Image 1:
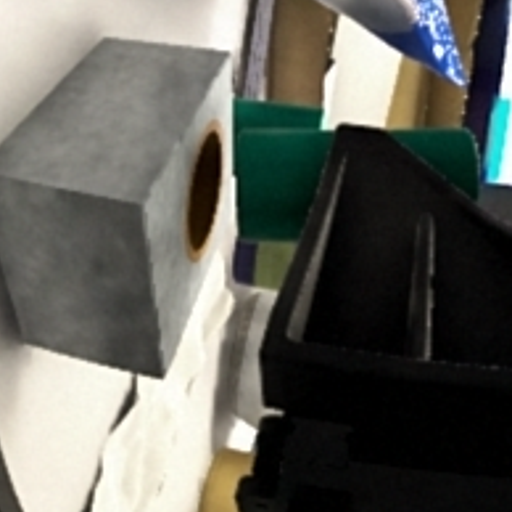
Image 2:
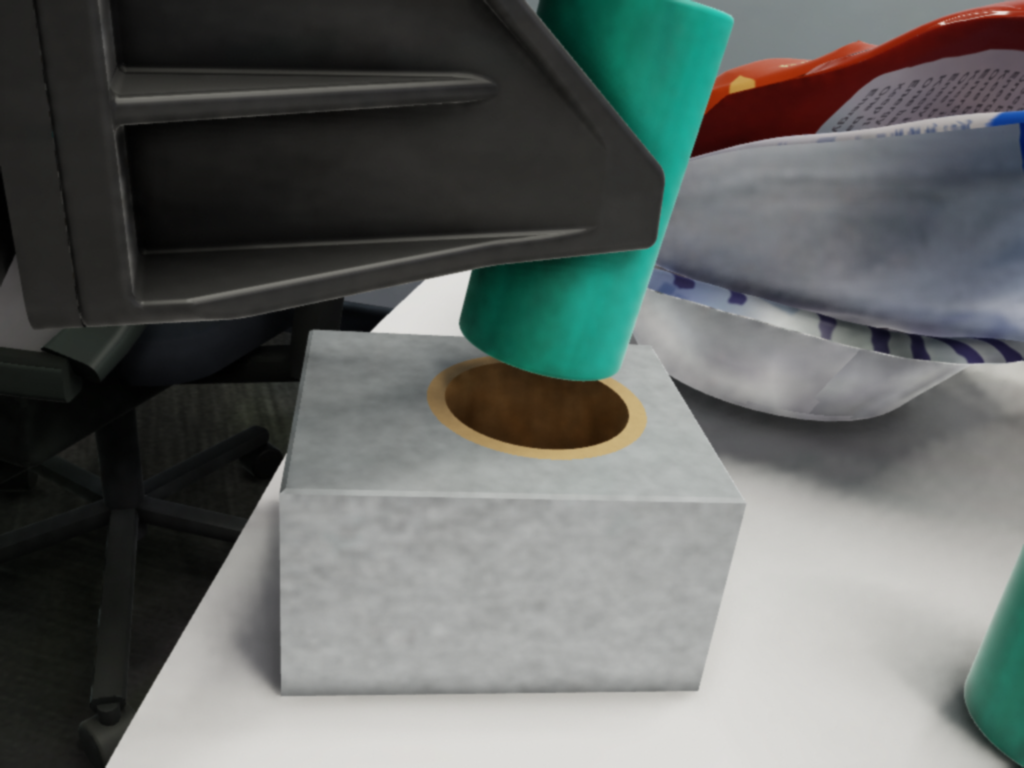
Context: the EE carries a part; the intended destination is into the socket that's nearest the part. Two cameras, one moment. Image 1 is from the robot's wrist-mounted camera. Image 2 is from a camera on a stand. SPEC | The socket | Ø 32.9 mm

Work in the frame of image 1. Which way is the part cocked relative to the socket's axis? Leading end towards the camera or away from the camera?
towards
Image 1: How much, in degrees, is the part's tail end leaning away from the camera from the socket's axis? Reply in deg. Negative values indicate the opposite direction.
5
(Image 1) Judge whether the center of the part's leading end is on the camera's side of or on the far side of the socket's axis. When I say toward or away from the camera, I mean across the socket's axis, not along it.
camera's side
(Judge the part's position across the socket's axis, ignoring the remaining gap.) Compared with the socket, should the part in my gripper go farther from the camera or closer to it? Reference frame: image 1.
It should go farther from the camera.
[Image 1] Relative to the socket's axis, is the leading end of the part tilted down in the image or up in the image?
down
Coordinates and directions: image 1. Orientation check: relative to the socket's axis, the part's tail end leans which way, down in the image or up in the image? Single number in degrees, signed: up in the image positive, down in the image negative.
8
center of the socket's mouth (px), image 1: [206, 191]
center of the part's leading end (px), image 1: [240, 185]
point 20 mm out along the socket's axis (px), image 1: [280, 202]
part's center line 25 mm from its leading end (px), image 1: [336, 185]
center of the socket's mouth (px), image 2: [537, 402]
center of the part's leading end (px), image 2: [539, 346]
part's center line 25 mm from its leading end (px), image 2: [578, 210]
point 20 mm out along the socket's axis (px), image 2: [550, 297]
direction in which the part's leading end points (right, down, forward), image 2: [-0.25, 0.89, 0.37]
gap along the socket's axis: 9.3 mm
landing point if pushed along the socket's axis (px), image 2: [533, 392]
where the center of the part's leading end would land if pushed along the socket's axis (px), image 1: [205, 180]
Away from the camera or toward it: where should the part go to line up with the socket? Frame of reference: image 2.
Toward it
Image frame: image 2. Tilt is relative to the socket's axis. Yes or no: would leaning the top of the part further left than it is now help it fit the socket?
yes
